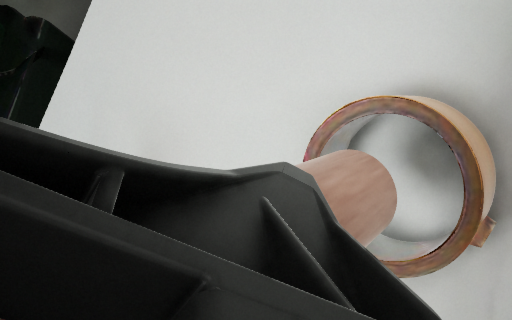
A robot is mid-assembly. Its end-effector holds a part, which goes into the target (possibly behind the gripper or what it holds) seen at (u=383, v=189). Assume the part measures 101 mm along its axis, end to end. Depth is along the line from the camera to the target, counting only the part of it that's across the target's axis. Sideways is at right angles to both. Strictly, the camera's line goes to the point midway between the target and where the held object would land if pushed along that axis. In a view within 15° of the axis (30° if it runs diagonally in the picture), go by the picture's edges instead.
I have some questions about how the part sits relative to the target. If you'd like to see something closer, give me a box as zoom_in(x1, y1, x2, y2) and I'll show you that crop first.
zoom_in(220, 20, 510, 310)
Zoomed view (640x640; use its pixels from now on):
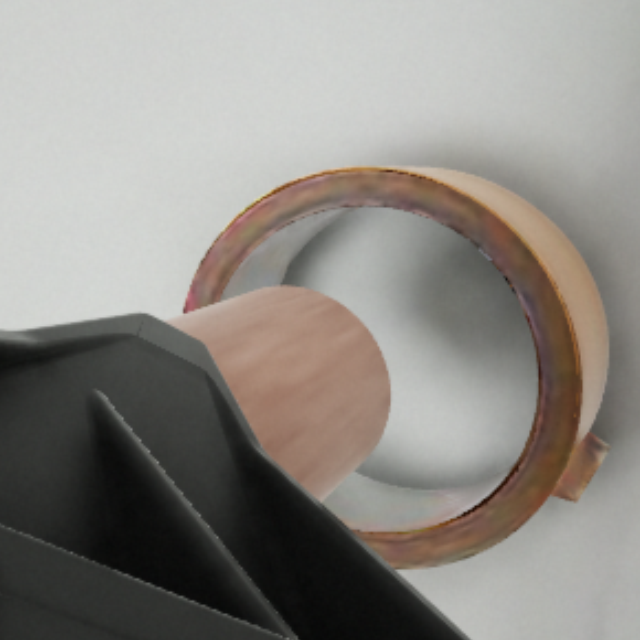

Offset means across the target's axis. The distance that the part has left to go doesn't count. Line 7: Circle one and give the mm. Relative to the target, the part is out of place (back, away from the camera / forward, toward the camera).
Back, away from the camera, 4.5 mm

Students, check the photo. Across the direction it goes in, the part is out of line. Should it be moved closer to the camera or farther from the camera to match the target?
Closer

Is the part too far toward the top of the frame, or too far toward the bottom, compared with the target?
Too far toward the top

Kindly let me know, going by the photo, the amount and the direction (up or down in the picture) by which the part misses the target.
Up, 4.9 mm
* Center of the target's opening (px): (360, 373)
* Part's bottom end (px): (289, 385)
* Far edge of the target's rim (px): (230, 442)
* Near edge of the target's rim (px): (516, 290)
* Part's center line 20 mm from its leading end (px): (252, 407)
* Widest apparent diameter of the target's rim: 344 px
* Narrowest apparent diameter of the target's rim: 316 px
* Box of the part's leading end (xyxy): [196, 285, 392, 483]
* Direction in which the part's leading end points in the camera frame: [0.53, -0.14, 0.84]
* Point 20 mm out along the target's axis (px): (331, 389)
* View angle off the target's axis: 21°
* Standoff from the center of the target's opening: 28.3 mm
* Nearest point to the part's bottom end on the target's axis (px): (318, 397)
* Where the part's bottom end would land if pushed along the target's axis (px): (333, 363)
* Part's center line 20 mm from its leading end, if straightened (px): (251, 405)
